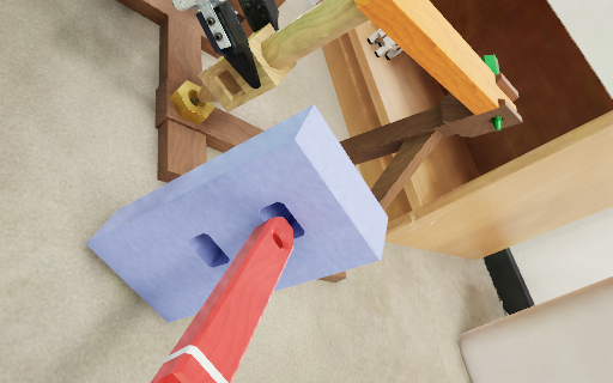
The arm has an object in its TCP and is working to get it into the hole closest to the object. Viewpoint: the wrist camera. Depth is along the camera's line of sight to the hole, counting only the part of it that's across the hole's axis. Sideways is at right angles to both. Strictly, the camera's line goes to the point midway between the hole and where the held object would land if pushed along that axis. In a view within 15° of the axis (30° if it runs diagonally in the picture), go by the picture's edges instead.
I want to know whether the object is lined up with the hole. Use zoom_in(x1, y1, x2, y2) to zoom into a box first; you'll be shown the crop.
zoom_in(150, 190, 320, 360)
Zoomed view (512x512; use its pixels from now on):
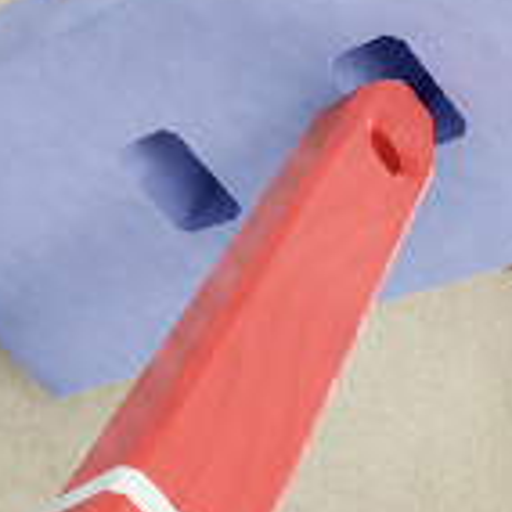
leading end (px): [392, 113]
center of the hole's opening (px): [396, 97]
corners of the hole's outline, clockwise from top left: [318, 62], [396, 29], [474, 132], [396, 160]
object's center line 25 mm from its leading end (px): [348, 191]
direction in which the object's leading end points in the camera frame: [0.20, -0.37, 0.91]
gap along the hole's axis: 1.7 mm
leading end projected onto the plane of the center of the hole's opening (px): [395, 107]
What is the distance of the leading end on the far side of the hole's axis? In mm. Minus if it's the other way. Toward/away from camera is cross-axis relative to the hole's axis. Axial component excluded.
2.0
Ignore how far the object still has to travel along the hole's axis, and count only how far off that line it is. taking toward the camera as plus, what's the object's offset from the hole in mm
-2.0 mm
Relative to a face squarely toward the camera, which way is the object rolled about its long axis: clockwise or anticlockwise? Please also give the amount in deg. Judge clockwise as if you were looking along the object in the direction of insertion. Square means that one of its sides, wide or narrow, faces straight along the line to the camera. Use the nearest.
26° clockwise
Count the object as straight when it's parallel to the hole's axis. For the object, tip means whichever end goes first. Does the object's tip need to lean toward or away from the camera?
It needs to lean toward the camera.
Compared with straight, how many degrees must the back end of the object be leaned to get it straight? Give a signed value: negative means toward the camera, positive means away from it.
+13°
